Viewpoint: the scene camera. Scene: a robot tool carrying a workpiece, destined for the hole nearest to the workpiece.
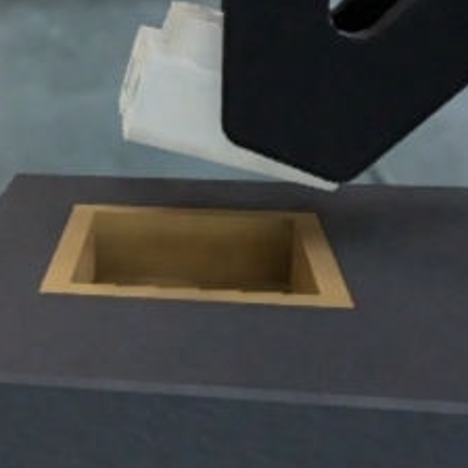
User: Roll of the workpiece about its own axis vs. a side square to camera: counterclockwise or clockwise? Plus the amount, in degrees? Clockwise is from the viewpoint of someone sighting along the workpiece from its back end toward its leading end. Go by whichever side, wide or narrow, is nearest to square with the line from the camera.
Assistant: counterclockwise, 13°

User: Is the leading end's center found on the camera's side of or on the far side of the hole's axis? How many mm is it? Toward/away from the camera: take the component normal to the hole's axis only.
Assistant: far side, 10 mm

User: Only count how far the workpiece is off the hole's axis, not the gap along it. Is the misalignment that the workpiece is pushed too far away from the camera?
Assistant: Yes

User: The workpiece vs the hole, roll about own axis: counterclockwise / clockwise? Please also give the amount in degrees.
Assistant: counterclockwise, 7°

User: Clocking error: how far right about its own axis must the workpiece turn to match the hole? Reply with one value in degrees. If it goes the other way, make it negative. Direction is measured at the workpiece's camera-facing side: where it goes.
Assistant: -7
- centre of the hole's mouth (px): (192, 247)
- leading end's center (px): (216, 144)
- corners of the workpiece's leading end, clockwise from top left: (118, 100), (290, 144), (334, 196), (125, 143)
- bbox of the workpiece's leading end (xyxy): [118, 100, 334, 196]
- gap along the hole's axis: 9 mm
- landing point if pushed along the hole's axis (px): (213, 218)
